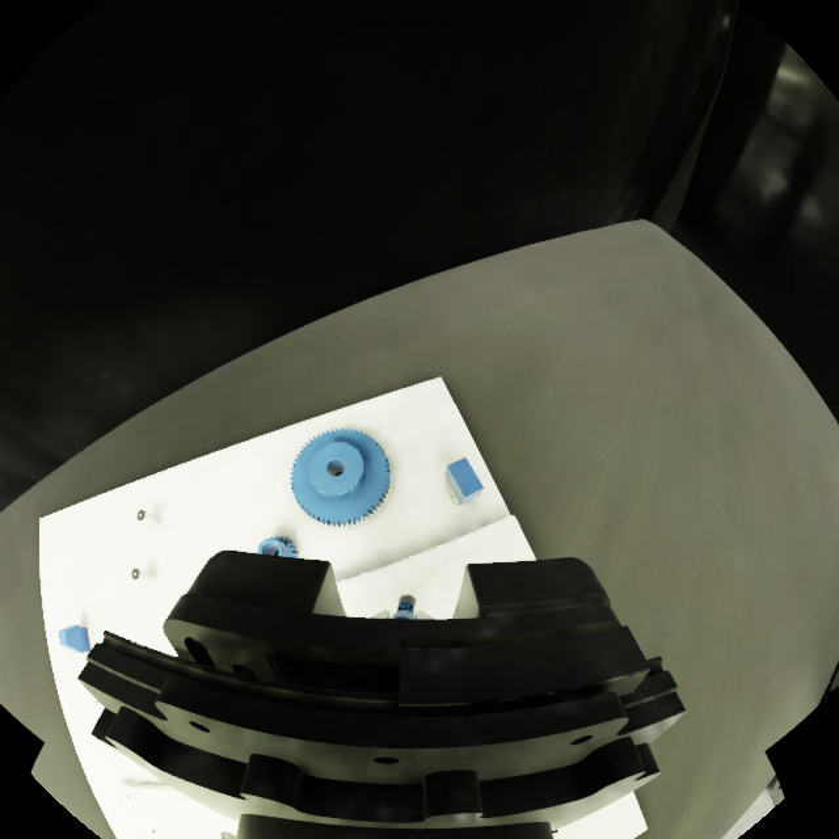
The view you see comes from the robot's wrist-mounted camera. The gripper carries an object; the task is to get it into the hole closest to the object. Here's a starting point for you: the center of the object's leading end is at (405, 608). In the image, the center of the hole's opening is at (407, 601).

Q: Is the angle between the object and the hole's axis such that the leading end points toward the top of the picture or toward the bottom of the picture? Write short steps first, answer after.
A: Leading end at (405, 608)
10 mm back along its center line: (404, 615)
If it were straight, that would be at (405, 608)
The difference has a component of 6.4 px toward the bottom of the picture
At about 2.02 px/mm, that's 6.4 / 2.02 = 3.2 mm
Its rear end leans asin(3.2 / 10) = 19° that way, so its leading end points toward the top of the picture
Answer: up

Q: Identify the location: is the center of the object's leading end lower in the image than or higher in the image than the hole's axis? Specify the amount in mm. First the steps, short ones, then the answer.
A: Leading end at (405, 608), hole at (407, 601)
Gap along the axis ≈ 10.9 mm
Pushed straight in, it lands at (406, 608)
Its miss has a component of 6.4 px toward the bottom of the picture
Scale that way ≈ 1.81 px/mm
Offset = 6.4 / 1.81 = 3.5 mm
Answer: 3.5 mm lower

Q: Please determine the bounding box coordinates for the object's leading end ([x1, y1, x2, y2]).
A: [397, 601, 414, 615]

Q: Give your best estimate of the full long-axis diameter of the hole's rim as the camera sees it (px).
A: 17

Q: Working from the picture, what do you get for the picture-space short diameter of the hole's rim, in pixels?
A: 16

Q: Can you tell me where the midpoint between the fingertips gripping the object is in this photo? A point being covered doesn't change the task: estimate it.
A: (401, 617)

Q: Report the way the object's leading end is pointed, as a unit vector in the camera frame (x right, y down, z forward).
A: [0.01, 0.18, 0.98]

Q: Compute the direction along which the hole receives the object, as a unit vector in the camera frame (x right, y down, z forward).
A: [-0.02, 0.49, 0.87]
